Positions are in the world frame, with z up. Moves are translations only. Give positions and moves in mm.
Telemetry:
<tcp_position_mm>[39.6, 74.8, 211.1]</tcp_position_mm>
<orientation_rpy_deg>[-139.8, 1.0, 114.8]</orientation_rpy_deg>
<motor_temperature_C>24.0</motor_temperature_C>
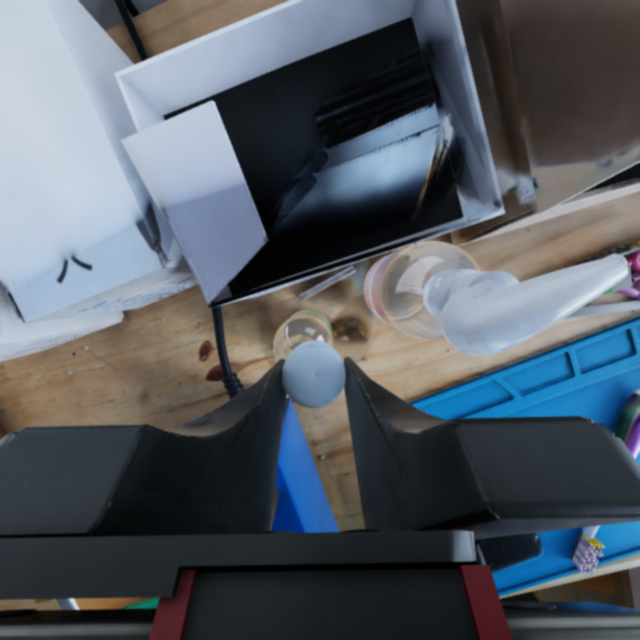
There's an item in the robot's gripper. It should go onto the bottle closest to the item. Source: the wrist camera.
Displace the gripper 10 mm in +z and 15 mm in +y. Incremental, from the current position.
[0.0, 15.0, 10.0]
